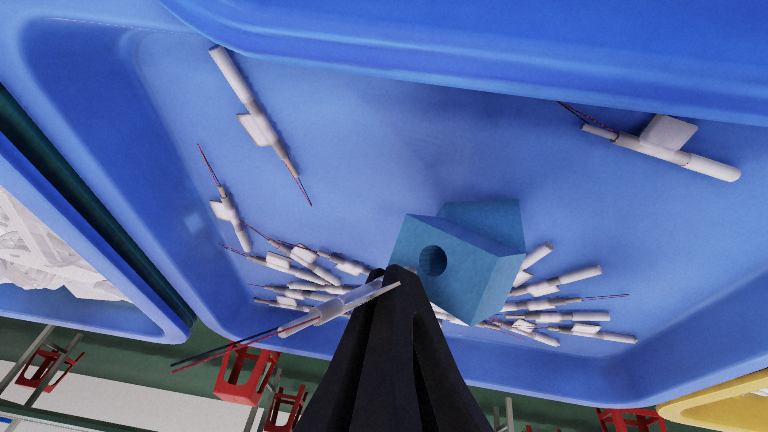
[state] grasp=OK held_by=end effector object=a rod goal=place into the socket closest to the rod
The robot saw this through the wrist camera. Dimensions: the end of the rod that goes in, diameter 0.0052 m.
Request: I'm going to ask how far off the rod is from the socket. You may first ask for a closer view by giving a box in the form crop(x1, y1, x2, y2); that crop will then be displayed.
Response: crop(320, 190, 470, 340)
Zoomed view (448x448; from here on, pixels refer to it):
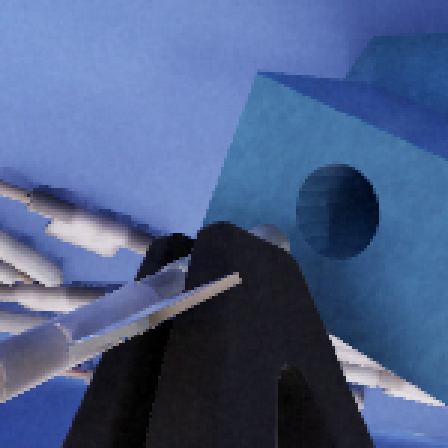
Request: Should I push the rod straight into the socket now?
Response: No. Swing the rod's tail end 8 degrees up in the image and 3 degrees farther from the camera, pivoting on its leading end. Move the rod 2.8 mm up in the image and 7.6 mm closer to the camera. Then push it straight in.
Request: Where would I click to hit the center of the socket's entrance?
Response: (336, 211)
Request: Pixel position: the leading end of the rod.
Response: (270, 245)
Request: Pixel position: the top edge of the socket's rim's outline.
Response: (329, 163)
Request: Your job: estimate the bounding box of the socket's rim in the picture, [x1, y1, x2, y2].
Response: [296, 163, 379, 259]
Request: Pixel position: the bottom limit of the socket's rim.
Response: (344, 259)
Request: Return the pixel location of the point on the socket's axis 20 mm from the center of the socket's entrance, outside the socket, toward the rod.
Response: (242, 222)
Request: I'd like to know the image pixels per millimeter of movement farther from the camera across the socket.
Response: 7.6
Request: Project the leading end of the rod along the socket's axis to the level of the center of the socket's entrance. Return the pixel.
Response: (284, 243)
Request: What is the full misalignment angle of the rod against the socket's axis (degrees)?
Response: 8 degrees
